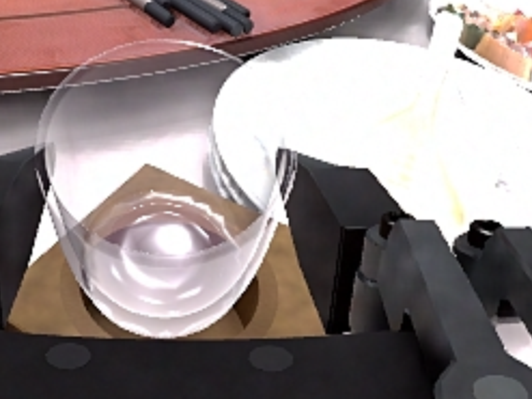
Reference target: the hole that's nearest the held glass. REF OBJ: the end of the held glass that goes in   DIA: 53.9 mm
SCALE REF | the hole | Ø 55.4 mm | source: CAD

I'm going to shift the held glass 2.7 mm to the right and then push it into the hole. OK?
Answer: Not yet. Swing the held glass's top 22° away from the viewer, pivoting on its lower end. Then make that move, and slide it straight in.
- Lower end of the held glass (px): (163, 260)
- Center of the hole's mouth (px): (169, 282)
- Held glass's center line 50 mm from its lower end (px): (165, 181)
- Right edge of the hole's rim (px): (259, 291)
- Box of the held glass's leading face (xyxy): [81, 187, 245, 339]
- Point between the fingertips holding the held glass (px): (165, 156)
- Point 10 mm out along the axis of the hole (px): (172, 260)
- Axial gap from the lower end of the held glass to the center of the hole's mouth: 10.3 mm
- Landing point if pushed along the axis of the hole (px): (161, 282)
